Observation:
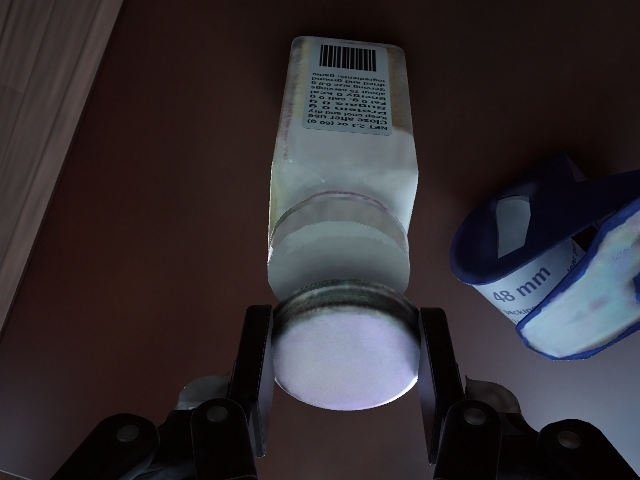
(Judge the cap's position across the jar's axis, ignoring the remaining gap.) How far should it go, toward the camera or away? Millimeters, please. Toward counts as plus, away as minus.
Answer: +18 mm

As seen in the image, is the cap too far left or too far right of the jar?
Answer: Too far right

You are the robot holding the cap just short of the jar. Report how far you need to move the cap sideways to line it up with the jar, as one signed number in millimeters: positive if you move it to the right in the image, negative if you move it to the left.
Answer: -2 mm

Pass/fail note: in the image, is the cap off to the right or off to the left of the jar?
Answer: Off to the right
